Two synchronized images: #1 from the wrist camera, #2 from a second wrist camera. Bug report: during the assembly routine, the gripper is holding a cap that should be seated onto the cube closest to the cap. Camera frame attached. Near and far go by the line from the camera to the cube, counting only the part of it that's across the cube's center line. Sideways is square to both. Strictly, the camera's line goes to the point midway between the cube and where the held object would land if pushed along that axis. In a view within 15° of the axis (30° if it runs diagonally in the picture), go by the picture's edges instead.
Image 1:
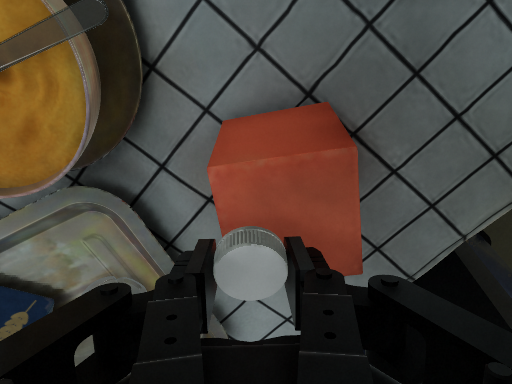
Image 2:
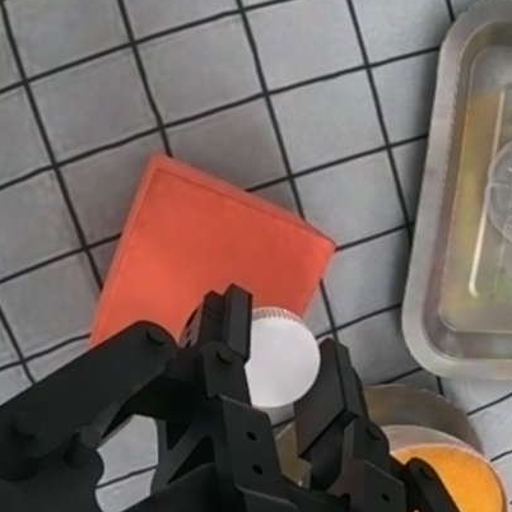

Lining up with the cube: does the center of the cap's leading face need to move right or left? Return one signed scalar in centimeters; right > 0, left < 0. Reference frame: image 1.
+1.79
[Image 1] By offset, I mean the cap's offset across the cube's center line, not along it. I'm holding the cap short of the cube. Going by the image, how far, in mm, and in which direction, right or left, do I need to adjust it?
17.9 mm, right
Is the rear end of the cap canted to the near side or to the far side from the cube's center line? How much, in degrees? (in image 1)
0 degrees
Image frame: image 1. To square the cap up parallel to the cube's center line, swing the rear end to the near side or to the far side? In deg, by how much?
0 degrees
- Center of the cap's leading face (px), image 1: [250, 254]
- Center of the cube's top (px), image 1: [290, 224]
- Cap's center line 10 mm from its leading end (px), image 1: [250, 270]
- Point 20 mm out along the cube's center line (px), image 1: [293, 250]
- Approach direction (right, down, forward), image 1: [0.02, -0.47, 0.88]
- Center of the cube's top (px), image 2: [209, 301]
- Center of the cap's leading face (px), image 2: [266, 350]
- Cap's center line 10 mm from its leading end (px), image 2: [271, 362]
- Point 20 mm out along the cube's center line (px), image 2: [216, 321]
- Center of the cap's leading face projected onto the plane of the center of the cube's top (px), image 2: [253, 325]
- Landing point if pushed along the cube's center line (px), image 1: [252, 224]
